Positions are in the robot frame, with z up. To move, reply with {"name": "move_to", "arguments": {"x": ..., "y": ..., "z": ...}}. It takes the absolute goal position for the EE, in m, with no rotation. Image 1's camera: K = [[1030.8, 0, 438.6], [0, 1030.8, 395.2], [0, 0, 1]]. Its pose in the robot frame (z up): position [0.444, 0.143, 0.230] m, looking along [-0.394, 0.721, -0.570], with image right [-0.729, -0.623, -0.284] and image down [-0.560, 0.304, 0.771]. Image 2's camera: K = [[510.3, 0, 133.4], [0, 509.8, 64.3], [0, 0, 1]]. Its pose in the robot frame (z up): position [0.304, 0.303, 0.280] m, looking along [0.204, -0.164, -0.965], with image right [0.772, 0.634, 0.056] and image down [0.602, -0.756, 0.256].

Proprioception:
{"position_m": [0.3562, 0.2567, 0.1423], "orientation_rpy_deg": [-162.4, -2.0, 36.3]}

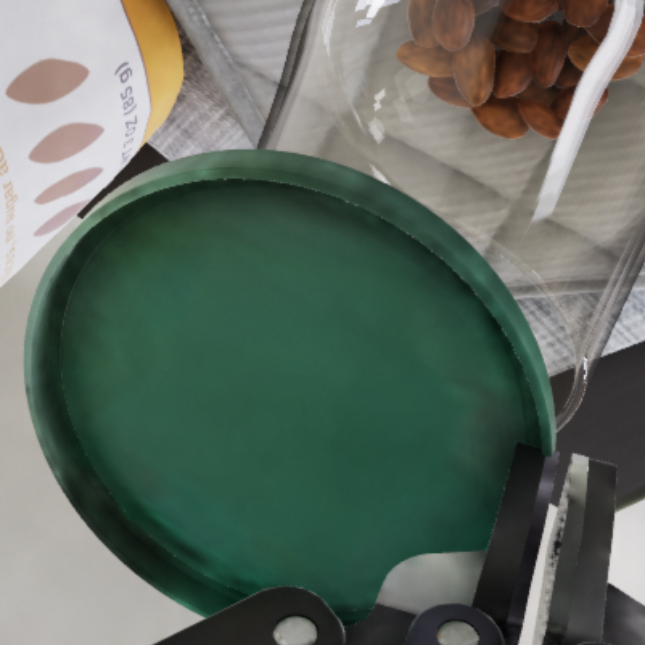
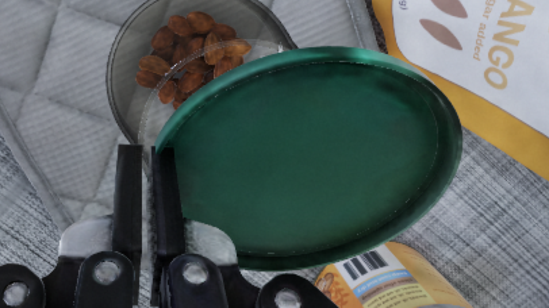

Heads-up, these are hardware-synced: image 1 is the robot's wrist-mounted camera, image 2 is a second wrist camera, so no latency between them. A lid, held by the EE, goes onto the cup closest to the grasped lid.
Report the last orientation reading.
[-162.4, -2.0, 36.3]

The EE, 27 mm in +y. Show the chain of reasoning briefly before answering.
Now at [0.3562, 0.2567, 0.1423]
Move by [0.0000, 0.0270, 0.0000]
x: 0.3562 + 0.0000 = 0.3562
y: 0.2567 + 0.0270 = 0.2837
z: 0.1423 + 0.0000 = 0.1423
Answer: {"name": "move_to", "arguments": {"x": 0.3562, "y": 0.2837, "z": 0.1423}}

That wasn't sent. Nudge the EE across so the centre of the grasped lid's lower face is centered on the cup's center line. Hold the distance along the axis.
{"name": "move_to", "arguments": {"x": 0.3463, "y": 0.2505, "z": 0.1423}}
